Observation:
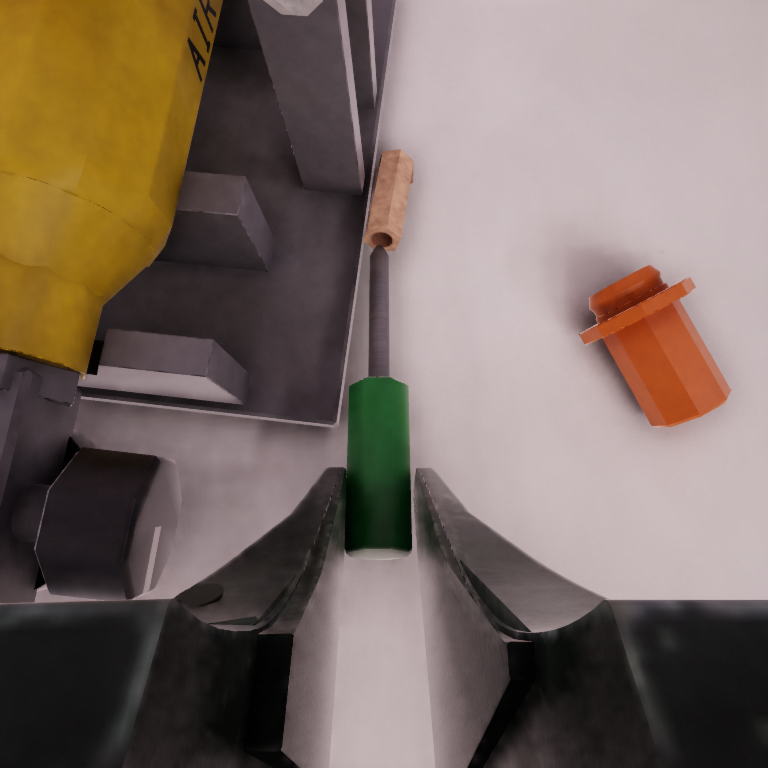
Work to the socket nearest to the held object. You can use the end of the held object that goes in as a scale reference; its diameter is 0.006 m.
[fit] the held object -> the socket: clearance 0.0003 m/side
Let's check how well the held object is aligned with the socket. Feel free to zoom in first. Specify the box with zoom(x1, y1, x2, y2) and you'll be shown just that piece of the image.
zoom(310, 210, 440, 340)
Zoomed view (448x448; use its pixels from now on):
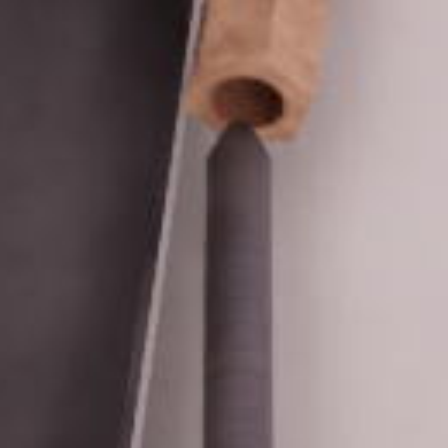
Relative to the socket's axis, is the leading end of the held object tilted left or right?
left
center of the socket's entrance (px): (247, 102)
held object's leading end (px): (239, 128)
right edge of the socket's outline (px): (283, 109)
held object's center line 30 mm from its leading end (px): (238, 407)
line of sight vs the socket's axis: 50°
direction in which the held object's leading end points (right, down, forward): [0.00, -0.89, 0.45]
